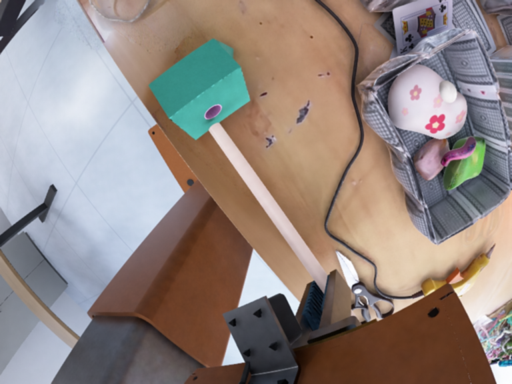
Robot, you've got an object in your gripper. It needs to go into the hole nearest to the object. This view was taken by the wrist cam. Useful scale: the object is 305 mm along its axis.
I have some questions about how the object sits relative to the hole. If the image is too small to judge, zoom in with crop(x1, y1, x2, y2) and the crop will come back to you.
crop(160, 80, 260, 180)
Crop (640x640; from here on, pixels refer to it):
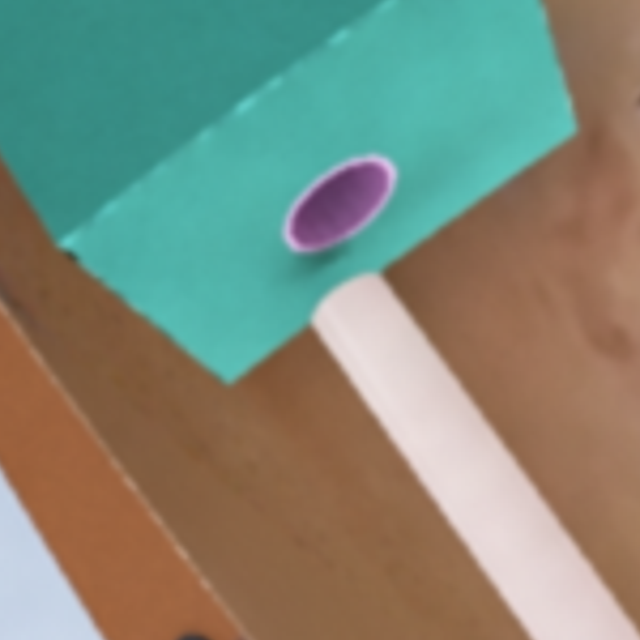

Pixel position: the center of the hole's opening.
[340, 204]

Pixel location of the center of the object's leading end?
[347, 300]

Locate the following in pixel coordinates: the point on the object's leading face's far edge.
[358, 315]

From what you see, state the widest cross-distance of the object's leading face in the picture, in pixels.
84 px

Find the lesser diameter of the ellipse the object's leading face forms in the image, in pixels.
37 px

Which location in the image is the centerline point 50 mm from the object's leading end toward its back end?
[568, 607]

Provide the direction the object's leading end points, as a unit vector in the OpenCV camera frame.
[-0.57, -0.81, 0.14]

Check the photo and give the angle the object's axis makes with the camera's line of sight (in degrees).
63°

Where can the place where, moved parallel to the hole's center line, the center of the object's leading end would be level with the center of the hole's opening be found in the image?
[315, 256]

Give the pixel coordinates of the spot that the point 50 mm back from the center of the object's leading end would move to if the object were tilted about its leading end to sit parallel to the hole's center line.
[571, 607]

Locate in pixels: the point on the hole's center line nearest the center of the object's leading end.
[374, 249]

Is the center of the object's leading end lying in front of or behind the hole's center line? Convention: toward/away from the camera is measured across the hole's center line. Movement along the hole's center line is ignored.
behind

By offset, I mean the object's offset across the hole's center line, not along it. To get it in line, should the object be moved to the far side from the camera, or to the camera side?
To the camera side, 7 mm.

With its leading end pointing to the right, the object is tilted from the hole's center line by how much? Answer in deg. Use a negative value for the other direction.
0

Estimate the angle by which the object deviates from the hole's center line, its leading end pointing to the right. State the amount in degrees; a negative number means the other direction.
0

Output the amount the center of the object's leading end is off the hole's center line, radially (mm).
10 mm
